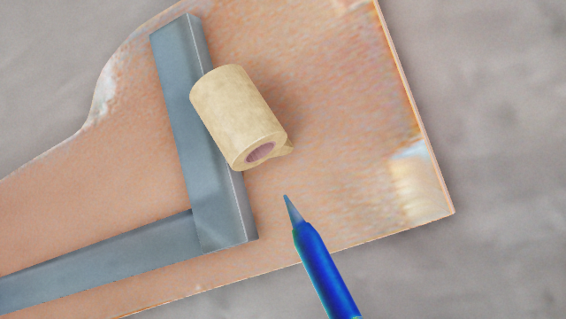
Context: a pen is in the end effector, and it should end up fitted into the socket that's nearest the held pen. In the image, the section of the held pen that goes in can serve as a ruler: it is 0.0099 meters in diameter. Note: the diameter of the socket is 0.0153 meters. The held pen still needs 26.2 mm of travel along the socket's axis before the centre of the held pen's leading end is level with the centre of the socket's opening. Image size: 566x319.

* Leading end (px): (284, 195)
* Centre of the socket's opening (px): (260, 152)
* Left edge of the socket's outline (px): (246, 161)
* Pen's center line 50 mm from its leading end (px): (334, 294)
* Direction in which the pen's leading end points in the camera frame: [-0.37, -0.71, 0.60]
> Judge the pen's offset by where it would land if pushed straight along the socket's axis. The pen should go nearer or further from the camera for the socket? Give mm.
Further, 9 mm.
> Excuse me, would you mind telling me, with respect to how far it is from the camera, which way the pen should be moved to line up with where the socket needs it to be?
Farther from the camera
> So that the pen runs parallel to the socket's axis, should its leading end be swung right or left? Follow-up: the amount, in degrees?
Left, 5°
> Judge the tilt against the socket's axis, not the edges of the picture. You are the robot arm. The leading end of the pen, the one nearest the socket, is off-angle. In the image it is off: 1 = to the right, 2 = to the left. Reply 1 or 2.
1
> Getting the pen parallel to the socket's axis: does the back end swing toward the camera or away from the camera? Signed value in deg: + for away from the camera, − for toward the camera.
20
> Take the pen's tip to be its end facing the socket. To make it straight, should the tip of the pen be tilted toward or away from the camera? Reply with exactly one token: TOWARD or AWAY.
TOWARD
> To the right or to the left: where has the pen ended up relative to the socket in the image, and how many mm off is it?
To the left, 1 mm
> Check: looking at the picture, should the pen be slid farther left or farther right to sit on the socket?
Farther right
